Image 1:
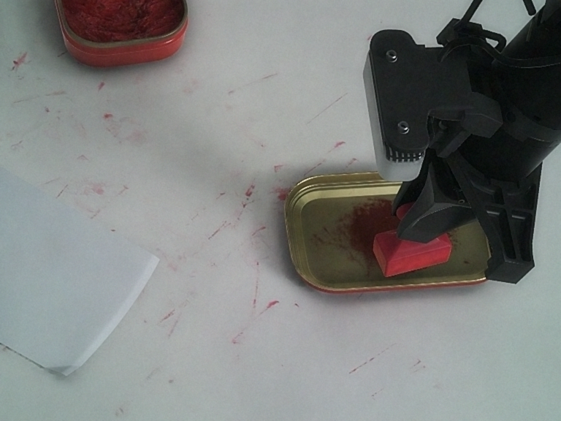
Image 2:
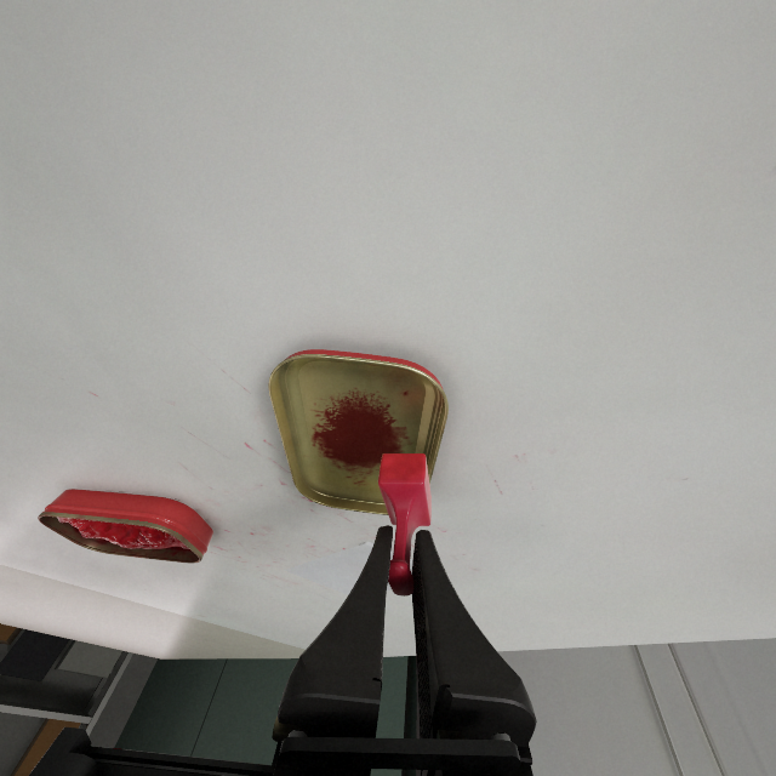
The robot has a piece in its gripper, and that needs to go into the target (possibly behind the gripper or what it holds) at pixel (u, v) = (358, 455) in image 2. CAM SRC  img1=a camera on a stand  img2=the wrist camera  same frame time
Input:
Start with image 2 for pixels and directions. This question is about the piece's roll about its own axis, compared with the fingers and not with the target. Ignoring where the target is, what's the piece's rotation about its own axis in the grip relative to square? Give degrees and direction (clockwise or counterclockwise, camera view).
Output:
12° counterclockwise

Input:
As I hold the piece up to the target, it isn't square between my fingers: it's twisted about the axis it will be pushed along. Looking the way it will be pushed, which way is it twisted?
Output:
Counterclockwise

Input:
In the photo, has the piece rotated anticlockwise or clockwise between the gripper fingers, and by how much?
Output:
It has rotated 12° anticlockwise between the fingers.

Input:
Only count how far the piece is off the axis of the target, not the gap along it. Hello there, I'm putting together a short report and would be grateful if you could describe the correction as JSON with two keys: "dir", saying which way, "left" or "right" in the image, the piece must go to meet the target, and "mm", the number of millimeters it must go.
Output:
{"dir": "left", "mm": 29}

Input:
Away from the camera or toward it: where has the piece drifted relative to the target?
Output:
Toward it

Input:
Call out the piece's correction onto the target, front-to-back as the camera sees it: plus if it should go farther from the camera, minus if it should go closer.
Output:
+4 mm
